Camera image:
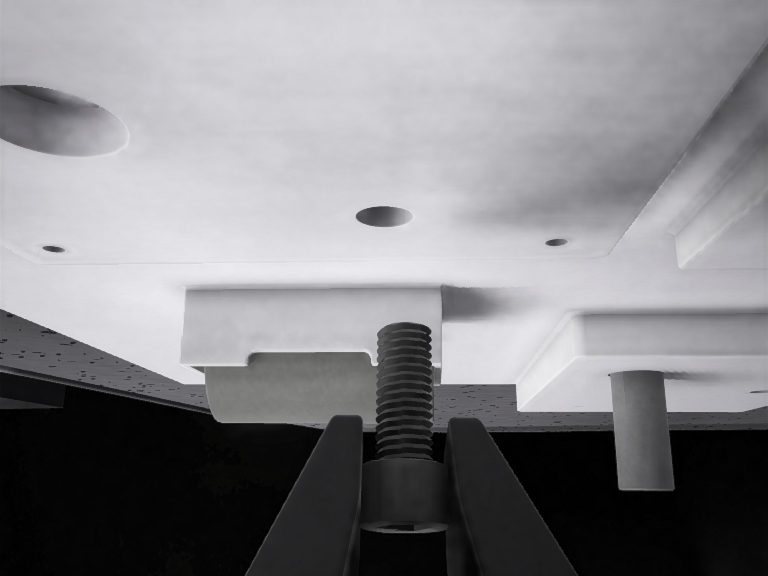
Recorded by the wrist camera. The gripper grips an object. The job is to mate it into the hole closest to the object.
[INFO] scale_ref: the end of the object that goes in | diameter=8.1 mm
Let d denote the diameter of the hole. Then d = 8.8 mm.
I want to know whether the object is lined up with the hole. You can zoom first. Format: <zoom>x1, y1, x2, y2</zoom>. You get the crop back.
<zoom>170, 120, 590, 540</zoom>
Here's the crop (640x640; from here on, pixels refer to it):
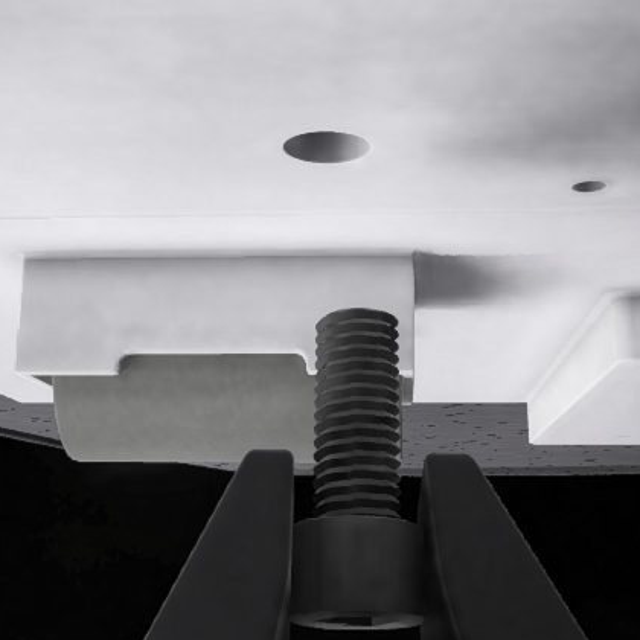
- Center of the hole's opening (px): (327, 149)
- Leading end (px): (357, 322)
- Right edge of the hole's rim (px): (370, 149)
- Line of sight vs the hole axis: 69 degrees
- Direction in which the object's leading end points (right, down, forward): [0.01, -0.91, 0.42]
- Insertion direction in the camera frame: [0.01, -0.96, 0.27]
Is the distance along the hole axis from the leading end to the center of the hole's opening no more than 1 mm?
No
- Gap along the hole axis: 18.4 mm
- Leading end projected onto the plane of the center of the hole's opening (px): (357, 148)
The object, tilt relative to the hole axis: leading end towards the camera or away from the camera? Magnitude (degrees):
Away, 10 degrees
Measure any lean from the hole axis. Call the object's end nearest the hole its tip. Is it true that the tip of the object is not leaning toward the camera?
Yes
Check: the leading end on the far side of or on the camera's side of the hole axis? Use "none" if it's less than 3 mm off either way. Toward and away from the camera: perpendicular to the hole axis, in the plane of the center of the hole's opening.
none
